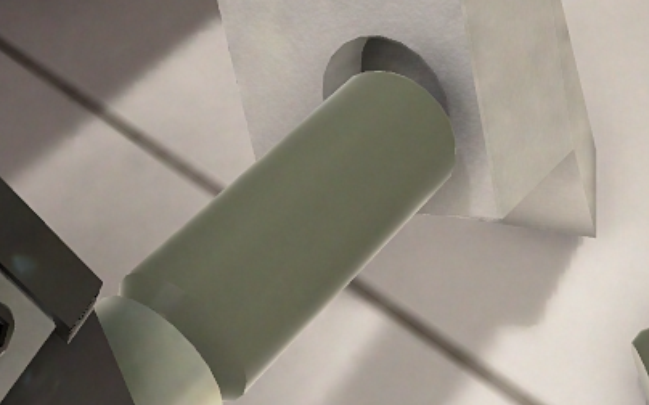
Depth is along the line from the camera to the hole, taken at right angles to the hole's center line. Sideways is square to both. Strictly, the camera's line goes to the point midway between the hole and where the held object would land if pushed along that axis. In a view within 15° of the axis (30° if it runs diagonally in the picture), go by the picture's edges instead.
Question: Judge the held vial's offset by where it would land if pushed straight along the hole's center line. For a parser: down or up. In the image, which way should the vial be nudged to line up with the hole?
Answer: up
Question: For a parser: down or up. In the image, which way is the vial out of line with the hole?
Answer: down
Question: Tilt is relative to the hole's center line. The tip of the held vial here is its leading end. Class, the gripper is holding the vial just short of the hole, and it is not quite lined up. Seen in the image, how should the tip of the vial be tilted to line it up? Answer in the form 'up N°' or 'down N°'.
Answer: down 6°
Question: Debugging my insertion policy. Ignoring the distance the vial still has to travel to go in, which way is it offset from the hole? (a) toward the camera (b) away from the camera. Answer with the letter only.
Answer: a
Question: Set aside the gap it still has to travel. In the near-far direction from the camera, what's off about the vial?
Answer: It's too near the camera.
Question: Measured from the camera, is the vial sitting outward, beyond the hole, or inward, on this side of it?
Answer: Inward
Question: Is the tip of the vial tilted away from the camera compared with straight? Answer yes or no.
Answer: no
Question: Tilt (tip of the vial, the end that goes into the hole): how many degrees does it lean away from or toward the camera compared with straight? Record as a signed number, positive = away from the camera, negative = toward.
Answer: -14°
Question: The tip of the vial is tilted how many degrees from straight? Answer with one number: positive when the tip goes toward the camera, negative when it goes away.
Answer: +14°
